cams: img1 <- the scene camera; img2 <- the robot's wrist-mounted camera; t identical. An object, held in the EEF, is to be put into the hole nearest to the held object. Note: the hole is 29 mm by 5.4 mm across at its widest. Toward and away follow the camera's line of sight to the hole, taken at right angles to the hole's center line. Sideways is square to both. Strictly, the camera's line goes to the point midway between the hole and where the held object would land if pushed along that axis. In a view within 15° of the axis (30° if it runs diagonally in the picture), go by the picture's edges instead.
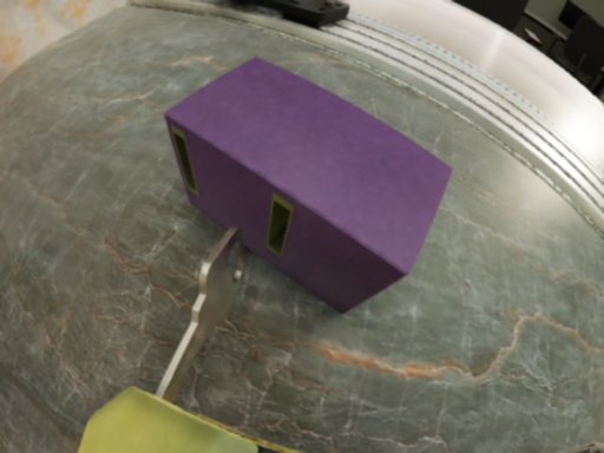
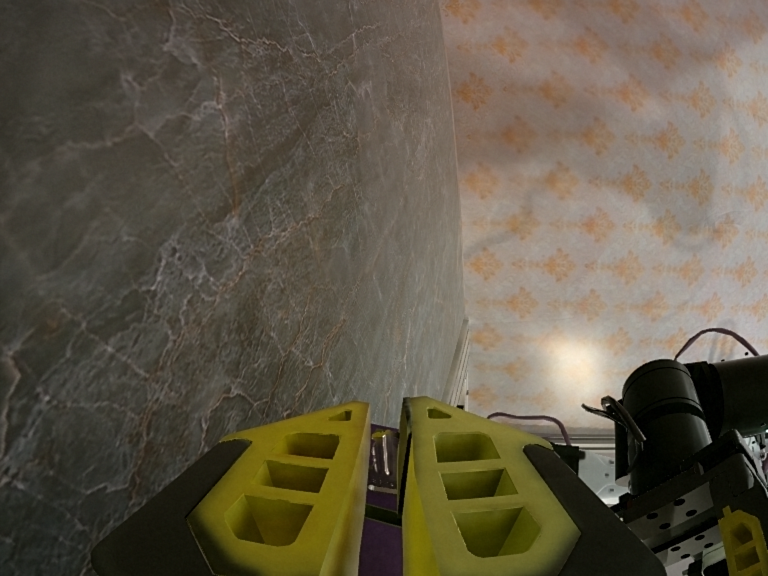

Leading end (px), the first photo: (242, 247)
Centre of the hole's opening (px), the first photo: (277, 230)
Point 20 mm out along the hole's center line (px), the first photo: (234, 281)
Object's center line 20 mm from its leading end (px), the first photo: (208, 310)
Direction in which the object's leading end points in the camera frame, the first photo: [0.29, -0.70, 0.65]
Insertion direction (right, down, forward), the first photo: [0.56, -0.69, 0.46]
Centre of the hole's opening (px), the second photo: (375, 513)
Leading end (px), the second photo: (389, 492)
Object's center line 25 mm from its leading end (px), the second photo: (388, 469)
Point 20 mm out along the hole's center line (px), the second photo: (367, 483)
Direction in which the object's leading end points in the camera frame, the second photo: [0.02, 0.72, 0.69]
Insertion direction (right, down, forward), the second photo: [0.13, 0.89, 0.43]
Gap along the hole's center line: 12.5 mm
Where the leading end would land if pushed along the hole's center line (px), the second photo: (393, 510)
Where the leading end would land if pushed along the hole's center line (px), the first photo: (270, 215)
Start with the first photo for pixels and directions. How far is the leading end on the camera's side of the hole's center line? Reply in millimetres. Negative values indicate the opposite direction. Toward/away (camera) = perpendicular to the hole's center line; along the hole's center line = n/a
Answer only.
4.9
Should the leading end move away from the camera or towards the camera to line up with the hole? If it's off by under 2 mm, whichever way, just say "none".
Away
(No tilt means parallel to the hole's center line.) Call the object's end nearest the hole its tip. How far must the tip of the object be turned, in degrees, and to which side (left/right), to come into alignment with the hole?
10.8 degrees, right
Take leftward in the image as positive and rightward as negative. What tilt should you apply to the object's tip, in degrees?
-10.8°
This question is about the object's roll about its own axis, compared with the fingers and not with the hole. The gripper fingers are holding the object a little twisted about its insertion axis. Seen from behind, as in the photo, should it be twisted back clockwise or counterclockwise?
Counterclockwise
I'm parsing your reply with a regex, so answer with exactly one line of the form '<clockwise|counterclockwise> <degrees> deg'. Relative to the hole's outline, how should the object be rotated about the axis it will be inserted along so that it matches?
clockwise 10.5 deg
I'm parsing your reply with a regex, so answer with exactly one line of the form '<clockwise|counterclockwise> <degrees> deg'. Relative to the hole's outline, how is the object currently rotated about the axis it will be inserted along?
counterclockwise 10.5 deg
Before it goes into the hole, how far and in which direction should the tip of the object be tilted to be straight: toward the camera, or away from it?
15.7° toward the camera
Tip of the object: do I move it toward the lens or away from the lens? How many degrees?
Toward the lens, 15.7°
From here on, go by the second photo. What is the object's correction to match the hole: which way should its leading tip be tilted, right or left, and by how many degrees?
Right, 2.2 degrees
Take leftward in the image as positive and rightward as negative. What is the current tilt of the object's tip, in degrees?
2.2°
